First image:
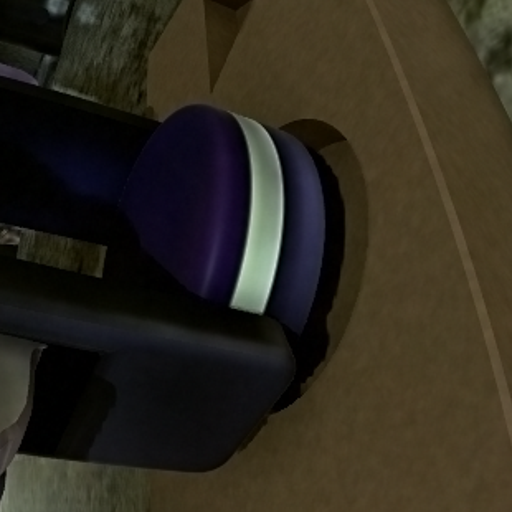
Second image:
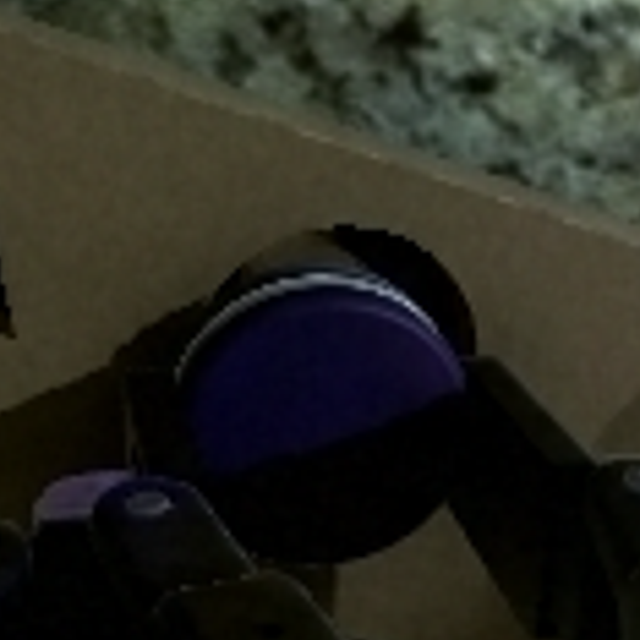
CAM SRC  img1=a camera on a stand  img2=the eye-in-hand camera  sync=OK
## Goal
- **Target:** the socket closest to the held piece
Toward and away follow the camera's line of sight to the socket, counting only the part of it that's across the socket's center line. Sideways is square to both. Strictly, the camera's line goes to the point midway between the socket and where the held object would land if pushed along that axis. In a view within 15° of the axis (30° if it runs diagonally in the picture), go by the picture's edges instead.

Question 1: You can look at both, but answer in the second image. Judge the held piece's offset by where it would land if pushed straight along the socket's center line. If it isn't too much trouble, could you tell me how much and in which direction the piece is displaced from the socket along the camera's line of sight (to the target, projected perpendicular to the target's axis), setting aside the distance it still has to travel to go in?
1.8 mm away from the camera
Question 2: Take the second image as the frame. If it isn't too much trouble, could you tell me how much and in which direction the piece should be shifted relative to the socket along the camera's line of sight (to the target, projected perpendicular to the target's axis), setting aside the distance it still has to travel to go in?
1.8 mm toward the camera
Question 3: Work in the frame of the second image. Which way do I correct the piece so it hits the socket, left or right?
right
